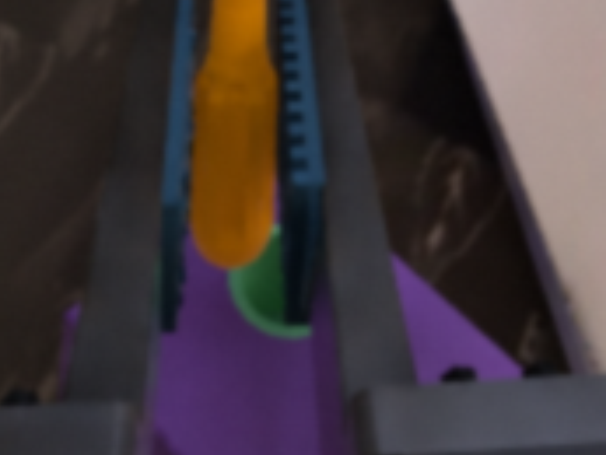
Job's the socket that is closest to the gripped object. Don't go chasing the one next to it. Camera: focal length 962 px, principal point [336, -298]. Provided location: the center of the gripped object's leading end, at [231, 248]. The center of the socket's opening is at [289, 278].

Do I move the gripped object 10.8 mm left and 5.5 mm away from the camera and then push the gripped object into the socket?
No. That move goes the wrong way. Swing the gripped object's tail end 6 deg right and 6 deg towards the camera, pivoting on its leading end. Shift the gripped object 10.8 mm right and 5.5 mm away from the camera. Then slide it straight in.
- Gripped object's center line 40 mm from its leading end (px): [237, 43]
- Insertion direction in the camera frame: [-0.15, 0.92, 0.37]
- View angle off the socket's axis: 38 deg
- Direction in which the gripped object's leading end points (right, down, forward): [-0.06, 0.96, 0.27]
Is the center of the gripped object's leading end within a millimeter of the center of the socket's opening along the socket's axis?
No
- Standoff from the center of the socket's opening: 11.5 mm
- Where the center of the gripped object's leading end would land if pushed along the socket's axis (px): [224, 296]
